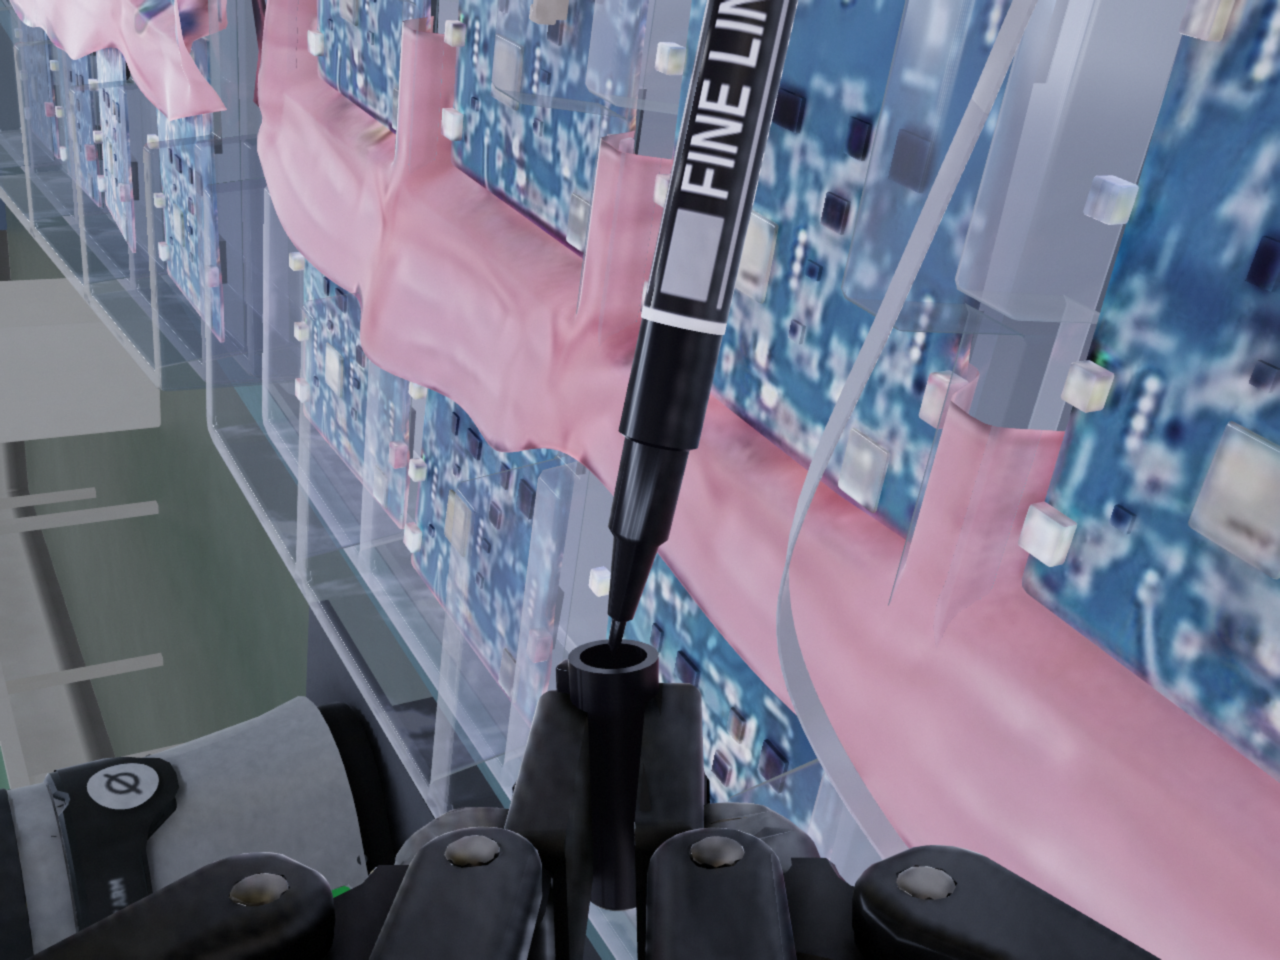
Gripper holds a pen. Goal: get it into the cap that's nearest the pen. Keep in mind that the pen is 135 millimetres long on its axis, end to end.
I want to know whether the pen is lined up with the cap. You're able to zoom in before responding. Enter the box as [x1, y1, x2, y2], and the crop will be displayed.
[420, 410, 760, 750]
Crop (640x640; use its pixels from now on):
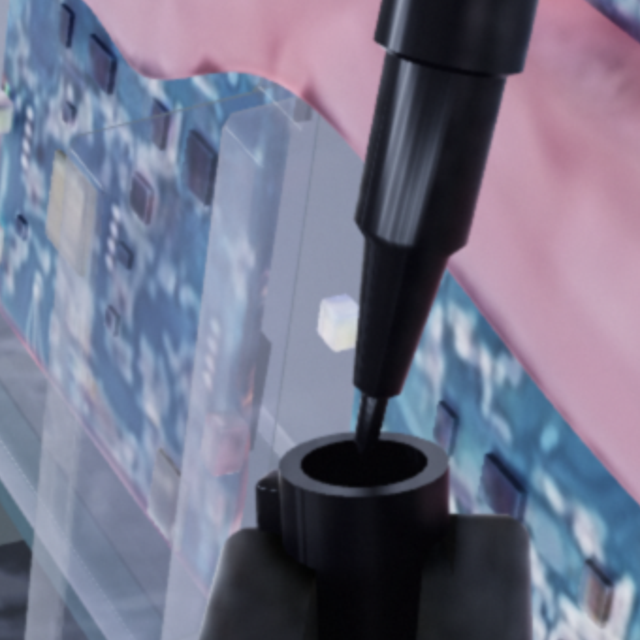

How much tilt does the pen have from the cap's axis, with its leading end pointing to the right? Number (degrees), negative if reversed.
-13.4

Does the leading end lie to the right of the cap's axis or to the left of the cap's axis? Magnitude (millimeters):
0 mm

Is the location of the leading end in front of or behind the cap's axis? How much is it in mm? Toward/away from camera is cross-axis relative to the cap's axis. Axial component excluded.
0 mm

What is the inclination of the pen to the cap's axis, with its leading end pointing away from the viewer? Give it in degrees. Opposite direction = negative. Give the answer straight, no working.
-4.6

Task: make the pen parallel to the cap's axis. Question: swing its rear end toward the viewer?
yes

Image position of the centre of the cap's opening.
(364, 464)

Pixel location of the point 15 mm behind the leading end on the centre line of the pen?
(411, 230)

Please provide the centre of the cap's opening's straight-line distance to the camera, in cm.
16.0 cm

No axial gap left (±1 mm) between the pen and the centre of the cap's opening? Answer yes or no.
yes

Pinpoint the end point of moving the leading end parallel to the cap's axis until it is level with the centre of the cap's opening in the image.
(363, 461)
